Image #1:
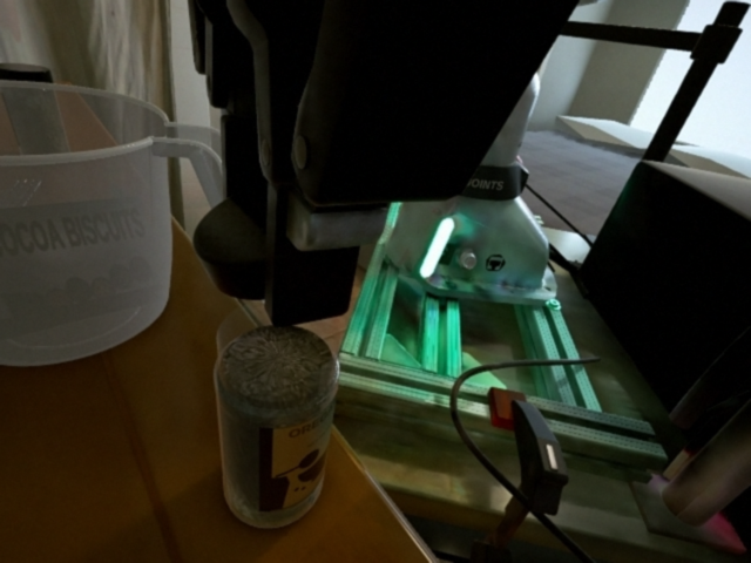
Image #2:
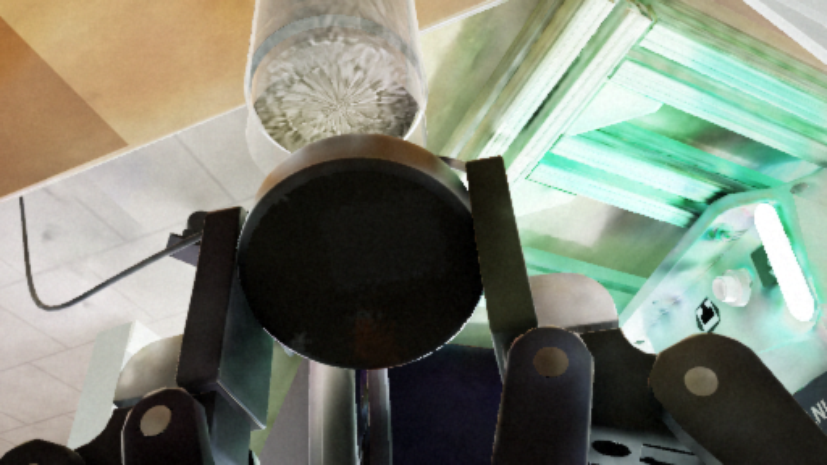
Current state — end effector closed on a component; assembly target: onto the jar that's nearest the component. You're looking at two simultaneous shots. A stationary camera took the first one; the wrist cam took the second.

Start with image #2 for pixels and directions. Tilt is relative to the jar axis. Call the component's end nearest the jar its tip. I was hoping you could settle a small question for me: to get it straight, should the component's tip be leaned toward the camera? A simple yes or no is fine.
Yes
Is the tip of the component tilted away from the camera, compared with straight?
Yes
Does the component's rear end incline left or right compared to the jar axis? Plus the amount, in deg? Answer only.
Left, 4 deg
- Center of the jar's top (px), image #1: x=279, y=358
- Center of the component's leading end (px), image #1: x=283, y=248
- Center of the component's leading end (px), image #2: x=365, y=241
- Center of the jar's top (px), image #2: x=337, y=106
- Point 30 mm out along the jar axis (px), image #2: x=339, y=198
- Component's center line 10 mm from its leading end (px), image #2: x=363, y=269
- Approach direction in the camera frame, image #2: [-0.08, -0.75, 0.65]
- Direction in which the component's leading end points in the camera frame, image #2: [-0.03, -0.49, 0.87]
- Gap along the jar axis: 41.7 mm
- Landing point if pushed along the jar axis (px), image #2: x=358, y=107
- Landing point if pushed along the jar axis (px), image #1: x=279, y=349
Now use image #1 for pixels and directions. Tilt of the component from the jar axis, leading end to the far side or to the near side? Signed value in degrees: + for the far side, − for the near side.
6
